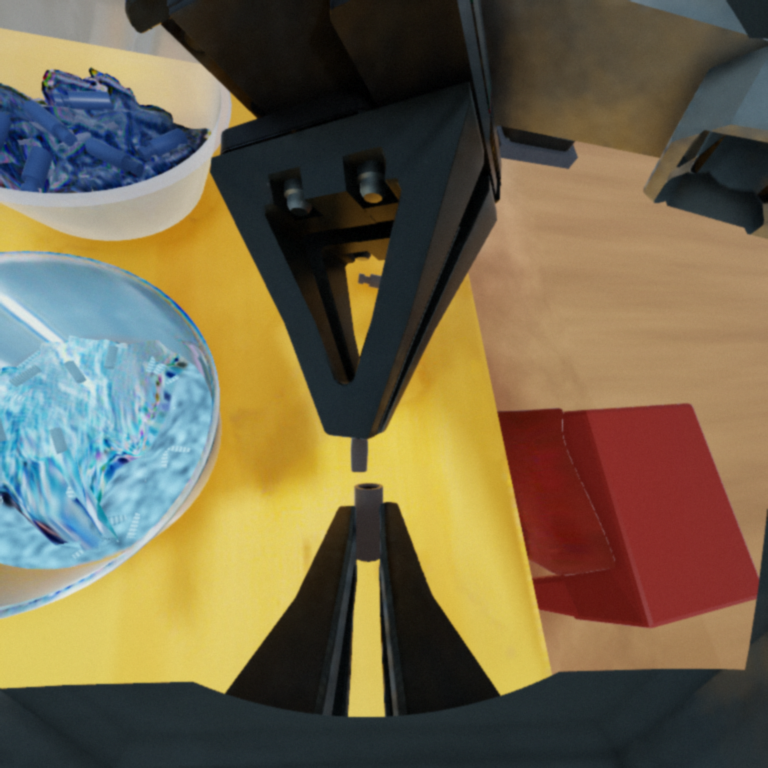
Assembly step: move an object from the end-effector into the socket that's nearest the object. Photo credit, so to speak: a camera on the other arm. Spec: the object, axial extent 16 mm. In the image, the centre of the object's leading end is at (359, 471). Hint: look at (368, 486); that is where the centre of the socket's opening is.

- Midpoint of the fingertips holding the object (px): (358, 433)
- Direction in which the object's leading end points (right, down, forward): [-0.01, 1.00, -0.07]
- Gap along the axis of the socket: 4.6 mm
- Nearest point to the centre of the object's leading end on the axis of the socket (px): (368, 470)
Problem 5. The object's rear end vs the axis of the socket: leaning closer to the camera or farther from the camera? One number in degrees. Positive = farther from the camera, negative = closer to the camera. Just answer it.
0
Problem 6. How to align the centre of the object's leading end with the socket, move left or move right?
Right
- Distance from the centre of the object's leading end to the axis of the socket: 3.0 mm
